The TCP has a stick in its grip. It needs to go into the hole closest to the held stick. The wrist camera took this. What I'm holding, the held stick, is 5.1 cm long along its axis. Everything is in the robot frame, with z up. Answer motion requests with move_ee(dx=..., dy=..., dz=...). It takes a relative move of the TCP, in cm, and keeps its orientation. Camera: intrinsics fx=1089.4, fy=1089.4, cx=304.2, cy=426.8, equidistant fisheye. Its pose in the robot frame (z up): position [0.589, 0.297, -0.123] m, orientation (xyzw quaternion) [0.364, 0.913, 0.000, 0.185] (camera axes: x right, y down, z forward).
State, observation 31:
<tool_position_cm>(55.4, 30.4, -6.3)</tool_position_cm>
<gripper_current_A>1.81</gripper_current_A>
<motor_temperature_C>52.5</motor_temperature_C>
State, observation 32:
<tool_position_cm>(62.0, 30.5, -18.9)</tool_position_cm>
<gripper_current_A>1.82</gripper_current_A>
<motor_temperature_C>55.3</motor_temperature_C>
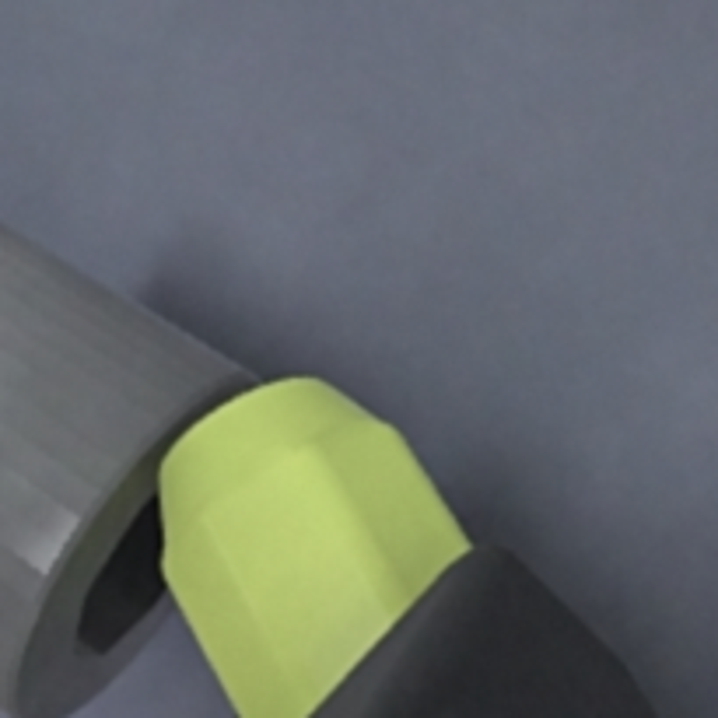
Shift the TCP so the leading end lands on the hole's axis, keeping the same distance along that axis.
move_ee(dx=1.4, dy=0.4, dz=-0.5)

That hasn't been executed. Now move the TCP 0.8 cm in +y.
move_ee(dx=0.0, dy=0.8, dz=0.0)

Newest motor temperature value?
55.3 C
